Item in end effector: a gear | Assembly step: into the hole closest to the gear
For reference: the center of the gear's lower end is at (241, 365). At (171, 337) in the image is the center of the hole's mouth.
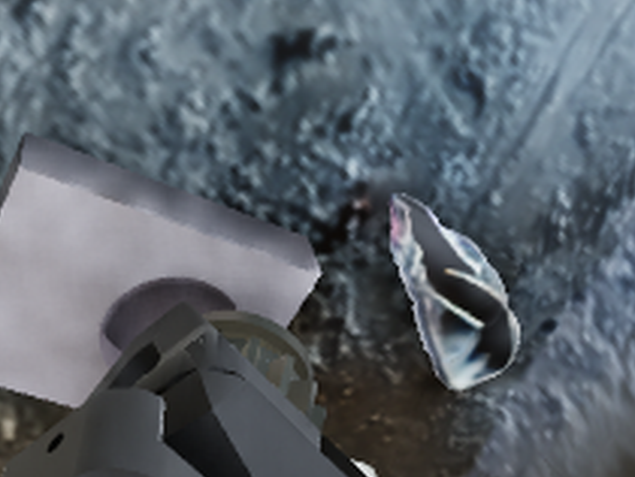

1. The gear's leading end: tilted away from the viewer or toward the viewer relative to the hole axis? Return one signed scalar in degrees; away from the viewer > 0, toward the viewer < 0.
-2

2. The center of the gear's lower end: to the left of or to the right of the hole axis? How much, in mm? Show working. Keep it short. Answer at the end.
Leading end at (241, 365), hole at (171, 337)
Gap along the axis ≈ 7.9 mm
Pushed straight in, it lands at (236, 342)
Its miss has a component of 62.5 px to the right
Scale that way ≈ 4.68 px/mm
Offset = 62.5 / 4.68 = 13.4 mm
=> Right, 13.4 mm

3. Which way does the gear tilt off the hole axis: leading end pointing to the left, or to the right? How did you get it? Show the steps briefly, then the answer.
Leading end at (241, 365)
10 mm back along its center line: (231, 398)
If it were straight, that would be at (249, 396)
The difference has a component of 18.4 px to the left
At about 4.97 px/mm, that's 18.4 / 4.97 = 3.7 mm
Its back end leans asin(3.7 / 10) = 22° that way, so its leading end points to the right
=> Right

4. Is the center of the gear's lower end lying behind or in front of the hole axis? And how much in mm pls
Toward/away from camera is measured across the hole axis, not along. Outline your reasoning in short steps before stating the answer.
Leading end at (241, 365), hole at (171, 337)
Gap along the axis ≈ 7.9 mm
Pushed straight in, it lands at (236, 342)
Its miss has a component of 17.5 px away from the viewer
Scale that way ≈ 3.68 px/mm
Offset = 17.5 / 3.68 = 4.8 mm
=> Behind, 4.8 mm

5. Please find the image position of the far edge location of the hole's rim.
(183, 391)

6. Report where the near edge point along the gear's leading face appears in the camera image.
(231, 310)

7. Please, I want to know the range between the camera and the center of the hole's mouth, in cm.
20.4 cm
